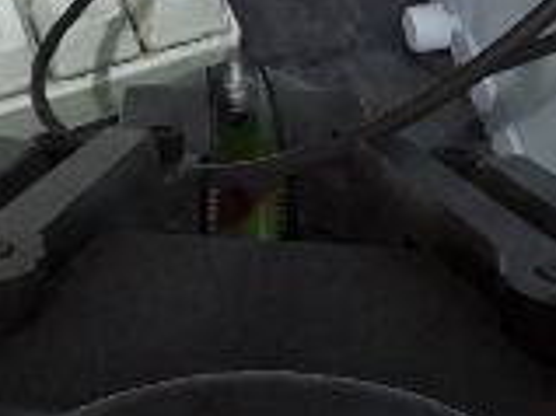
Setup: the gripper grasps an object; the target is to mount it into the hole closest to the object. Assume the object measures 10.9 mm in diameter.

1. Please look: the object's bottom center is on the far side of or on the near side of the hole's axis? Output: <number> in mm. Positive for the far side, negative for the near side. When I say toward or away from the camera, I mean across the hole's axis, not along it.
8.5
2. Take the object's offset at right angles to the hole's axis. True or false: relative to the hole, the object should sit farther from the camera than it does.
False
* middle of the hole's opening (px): (214, 187)
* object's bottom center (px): (233, 105)
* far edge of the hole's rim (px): (216, 149)
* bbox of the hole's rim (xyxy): [172, 149, 256, 227]
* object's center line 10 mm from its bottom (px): (235, 66)
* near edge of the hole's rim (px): (211, 227)
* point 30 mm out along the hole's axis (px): (220, 85)
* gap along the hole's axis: 12.1 mm
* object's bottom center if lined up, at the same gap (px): (216, 148)
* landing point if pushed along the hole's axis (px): (230, 144)
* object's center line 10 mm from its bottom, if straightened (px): (235, 70)
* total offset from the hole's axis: 8.8 mm
